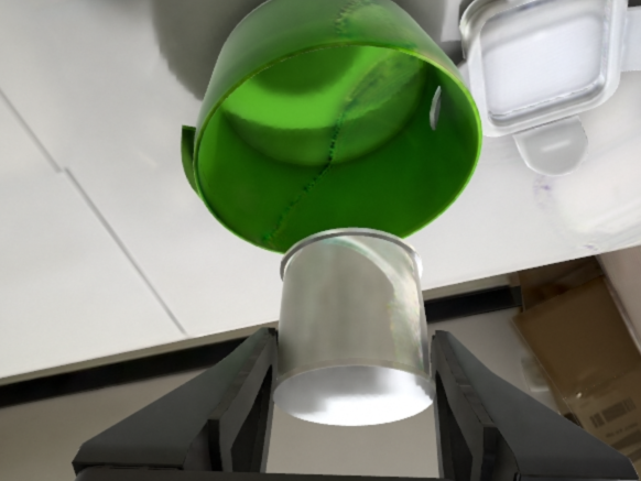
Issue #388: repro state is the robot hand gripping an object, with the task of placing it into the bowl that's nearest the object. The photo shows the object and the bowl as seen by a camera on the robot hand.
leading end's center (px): (350, 269)
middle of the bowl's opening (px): (340, 169)
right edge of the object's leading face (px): (422, 263)
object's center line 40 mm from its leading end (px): (353, 379)
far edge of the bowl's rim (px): (356, 253)
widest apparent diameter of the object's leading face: 141 px
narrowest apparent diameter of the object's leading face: 77 px
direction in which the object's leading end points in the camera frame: [0.00, -0.79, 0.62]
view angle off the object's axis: 57°
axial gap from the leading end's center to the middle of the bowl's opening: 25.4 mm
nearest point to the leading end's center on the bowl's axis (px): (352, 224)
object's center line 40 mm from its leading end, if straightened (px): (370, 375)
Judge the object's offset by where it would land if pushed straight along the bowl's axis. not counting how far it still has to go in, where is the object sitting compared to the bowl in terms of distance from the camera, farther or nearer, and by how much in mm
farther, 23.3 mm
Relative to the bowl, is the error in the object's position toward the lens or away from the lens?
Away from the lens
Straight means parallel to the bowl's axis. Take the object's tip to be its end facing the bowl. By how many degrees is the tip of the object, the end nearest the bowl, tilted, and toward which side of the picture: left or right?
8° to the right
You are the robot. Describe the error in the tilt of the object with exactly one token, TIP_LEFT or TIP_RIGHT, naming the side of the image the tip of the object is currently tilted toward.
TIP_RIGHT
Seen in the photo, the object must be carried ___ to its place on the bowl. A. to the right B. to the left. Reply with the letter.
A
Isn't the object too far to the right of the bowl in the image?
No
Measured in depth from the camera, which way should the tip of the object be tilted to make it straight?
Away from the camera
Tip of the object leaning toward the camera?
Yes
